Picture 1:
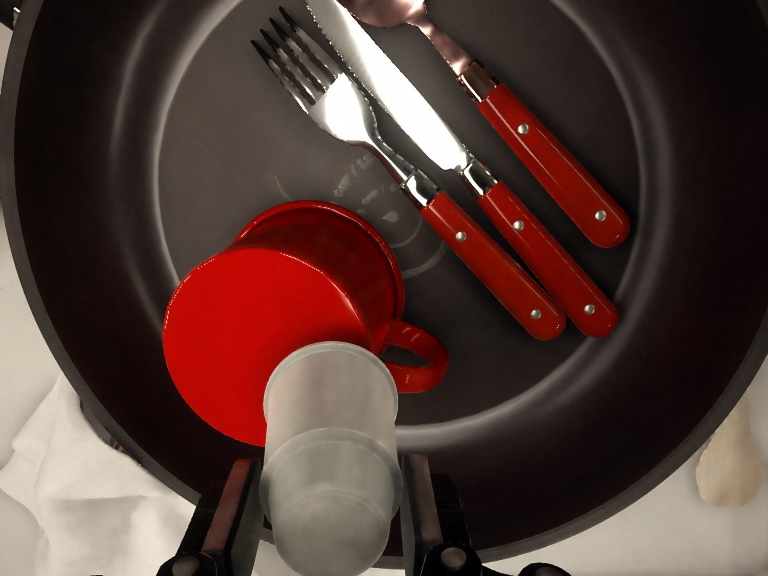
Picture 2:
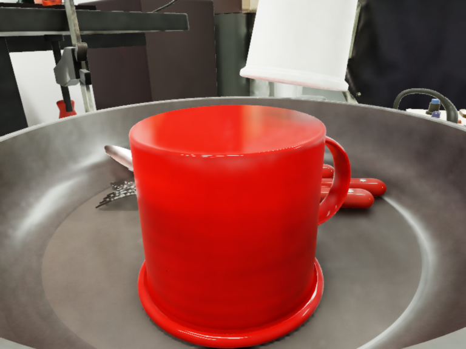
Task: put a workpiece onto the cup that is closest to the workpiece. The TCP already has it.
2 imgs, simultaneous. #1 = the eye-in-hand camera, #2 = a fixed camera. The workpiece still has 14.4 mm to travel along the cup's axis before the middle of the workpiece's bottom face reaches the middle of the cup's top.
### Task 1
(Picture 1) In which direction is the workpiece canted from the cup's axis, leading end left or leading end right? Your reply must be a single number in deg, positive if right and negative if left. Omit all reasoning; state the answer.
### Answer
-12.4
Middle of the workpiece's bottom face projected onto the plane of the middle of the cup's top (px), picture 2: x=290, y=116
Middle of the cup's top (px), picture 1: x=264, y=353
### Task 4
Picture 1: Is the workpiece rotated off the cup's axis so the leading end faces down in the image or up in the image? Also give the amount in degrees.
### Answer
Up, 0.2 degrees
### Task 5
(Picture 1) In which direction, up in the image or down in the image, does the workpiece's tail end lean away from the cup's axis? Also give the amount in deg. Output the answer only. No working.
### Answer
Down, 0.2 degrees
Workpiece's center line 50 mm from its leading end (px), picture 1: x=331, y=489
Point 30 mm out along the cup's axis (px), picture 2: x=225, y=48
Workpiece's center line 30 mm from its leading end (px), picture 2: x=305, y=9
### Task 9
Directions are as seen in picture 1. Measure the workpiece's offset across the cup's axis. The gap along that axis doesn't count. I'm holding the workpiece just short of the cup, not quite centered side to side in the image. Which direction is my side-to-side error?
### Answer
Rightward.
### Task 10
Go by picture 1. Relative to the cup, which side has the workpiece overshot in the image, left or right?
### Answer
Right
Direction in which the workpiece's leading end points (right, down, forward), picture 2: [-0.14, 0.96, 0.25]
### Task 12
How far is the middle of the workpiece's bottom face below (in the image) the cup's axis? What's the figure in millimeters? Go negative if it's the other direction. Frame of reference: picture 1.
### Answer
10.8
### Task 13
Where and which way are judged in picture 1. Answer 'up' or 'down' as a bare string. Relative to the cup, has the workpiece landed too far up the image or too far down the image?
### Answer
down
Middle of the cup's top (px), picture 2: x=227, y=123
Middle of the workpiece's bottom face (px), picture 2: x=292, y=83
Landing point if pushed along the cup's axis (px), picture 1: x=339, y=384
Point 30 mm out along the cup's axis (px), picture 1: x=234, y=389
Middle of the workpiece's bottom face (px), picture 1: x=331, y=402
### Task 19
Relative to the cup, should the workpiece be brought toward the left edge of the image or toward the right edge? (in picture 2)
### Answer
It should be brought toward the left edge.
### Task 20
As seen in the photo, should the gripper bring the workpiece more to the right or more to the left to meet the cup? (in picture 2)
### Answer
It should bring it more to the left.
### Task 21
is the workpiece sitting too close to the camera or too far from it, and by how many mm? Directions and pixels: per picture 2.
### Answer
too far from the camera, 13.1 mm
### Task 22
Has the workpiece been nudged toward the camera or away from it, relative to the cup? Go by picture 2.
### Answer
Away from it
